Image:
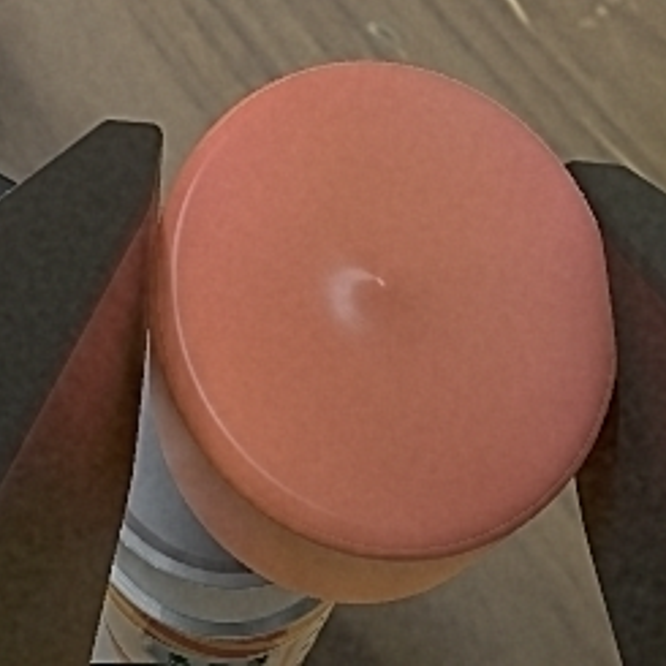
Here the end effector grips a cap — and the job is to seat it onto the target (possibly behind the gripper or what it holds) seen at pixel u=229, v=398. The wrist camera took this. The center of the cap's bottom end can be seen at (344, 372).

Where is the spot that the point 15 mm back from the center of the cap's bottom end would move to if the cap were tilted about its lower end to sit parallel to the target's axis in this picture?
(365, 310)

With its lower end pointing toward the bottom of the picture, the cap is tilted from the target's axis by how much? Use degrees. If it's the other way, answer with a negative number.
-3

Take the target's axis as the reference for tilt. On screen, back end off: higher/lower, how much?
Lower, 3°

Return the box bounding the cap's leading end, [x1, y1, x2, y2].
[149, 173, 540, 603]

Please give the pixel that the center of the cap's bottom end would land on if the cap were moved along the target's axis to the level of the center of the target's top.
(331, 409)

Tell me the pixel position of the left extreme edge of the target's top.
(66, 399)

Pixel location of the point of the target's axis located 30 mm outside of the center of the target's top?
(243, 279)

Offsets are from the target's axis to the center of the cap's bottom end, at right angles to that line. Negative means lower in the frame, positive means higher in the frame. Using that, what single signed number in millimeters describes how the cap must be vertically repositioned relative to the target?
+0.7 mm

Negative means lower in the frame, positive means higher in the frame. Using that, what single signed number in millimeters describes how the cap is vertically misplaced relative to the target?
-0.7 mm
